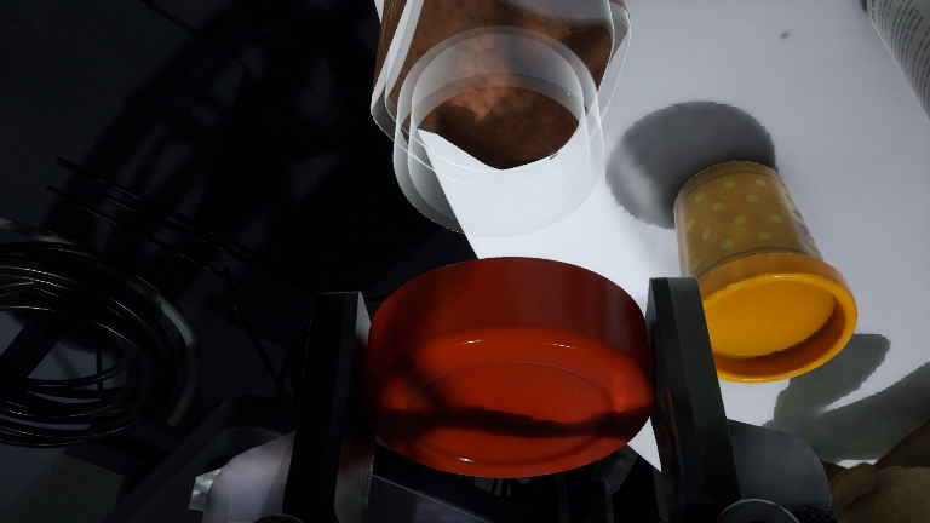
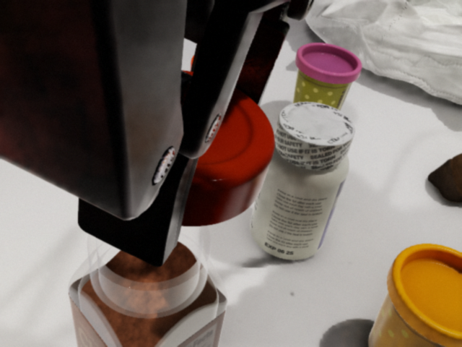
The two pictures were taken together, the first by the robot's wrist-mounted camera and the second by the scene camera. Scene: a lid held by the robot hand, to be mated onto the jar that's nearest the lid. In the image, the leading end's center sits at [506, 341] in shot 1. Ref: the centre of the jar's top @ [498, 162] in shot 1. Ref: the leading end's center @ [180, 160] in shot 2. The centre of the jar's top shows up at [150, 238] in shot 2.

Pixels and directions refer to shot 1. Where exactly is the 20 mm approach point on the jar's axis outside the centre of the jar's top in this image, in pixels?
[501, 239]
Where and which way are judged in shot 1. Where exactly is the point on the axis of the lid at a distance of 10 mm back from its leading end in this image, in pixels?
[508, 395]
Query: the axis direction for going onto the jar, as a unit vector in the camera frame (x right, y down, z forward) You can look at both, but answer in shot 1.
[0.01, -0.71, 0.70]
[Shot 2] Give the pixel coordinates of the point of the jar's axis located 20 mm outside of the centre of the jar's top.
[151, 191]
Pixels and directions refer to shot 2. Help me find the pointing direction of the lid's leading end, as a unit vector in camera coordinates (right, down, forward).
[-0.23, 0.70, 0.68]
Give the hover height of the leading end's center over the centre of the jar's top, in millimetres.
35.1 mm
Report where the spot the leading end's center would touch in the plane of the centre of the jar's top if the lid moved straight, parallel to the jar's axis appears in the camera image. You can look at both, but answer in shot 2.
[174, 247]
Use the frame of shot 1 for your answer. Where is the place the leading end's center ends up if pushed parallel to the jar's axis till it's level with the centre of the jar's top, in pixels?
[502, 196]
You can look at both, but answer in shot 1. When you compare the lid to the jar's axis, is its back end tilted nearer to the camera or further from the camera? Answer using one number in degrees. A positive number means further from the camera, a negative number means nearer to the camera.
7
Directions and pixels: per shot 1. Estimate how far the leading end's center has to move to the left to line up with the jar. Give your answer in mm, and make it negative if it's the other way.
0.4
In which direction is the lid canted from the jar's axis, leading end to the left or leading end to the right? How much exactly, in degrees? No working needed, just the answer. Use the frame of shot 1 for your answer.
0 deg
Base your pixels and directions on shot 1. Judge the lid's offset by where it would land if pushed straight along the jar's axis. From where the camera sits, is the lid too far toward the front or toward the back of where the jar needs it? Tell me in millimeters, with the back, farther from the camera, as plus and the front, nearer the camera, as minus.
+8.0 mm
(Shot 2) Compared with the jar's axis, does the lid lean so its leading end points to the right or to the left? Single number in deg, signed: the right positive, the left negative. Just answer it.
-6
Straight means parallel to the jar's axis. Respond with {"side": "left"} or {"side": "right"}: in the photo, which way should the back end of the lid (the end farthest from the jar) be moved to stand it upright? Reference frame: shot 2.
{"side": "left"}
